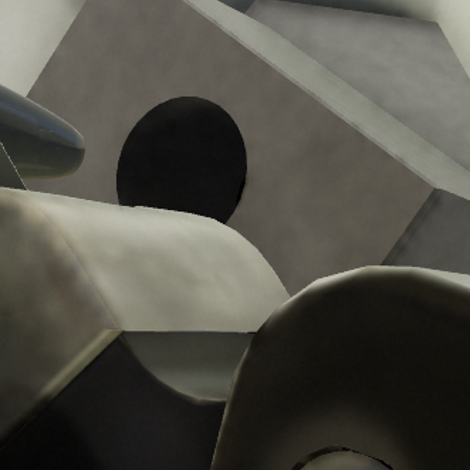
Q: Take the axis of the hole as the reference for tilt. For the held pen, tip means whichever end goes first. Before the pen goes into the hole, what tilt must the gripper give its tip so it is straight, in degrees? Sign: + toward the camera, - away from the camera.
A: -4°

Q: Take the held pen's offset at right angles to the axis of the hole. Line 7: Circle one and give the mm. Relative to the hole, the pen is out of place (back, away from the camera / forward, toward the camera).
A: Forward, toward the camera, 11.3 mm

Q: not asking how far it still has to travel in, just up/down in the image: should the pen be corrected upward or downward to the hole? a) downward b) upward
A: b

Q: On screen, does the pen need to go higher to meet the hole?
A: Yes
